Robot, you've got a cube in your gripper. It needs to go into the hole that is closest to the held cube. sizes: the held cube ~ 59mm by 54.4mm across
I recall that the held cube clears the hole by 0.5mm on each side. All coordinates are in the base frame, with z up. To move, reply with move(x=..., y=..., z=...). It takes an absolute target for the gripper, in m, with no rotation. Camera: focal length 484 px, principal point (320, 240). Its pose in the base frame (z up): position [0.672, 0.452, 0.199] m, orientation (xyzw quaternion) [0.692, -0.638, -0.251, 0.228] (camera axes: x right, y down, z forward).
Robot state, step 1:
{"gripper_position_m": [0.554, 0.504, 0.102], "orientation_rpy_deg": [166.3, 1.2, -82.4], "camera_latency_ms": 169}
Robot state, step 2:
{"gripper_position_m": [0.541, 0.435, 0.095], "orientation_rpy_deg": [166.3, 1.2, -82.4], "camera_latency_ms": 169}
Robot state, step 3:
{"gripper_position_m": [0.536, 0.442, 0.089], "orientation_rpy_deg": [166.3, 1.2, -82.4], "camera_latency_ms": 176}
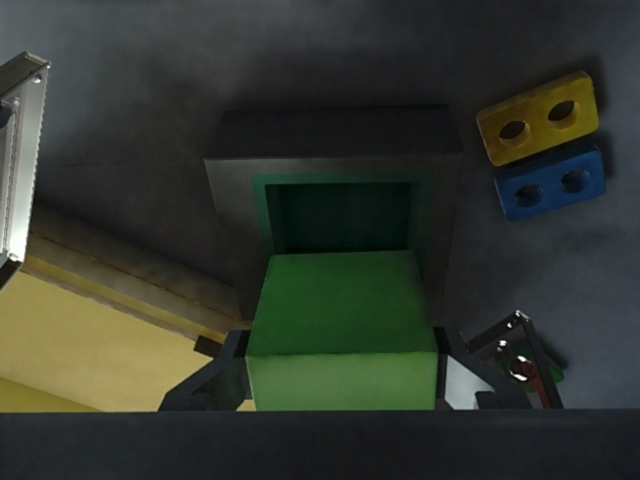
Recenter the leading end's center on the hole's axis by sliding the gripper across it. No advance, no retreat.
move(x=0.565, y=0.445, z=0.089)

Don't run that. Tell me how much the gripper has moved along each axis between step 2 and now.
[-0.005, 0.007, -0.006]
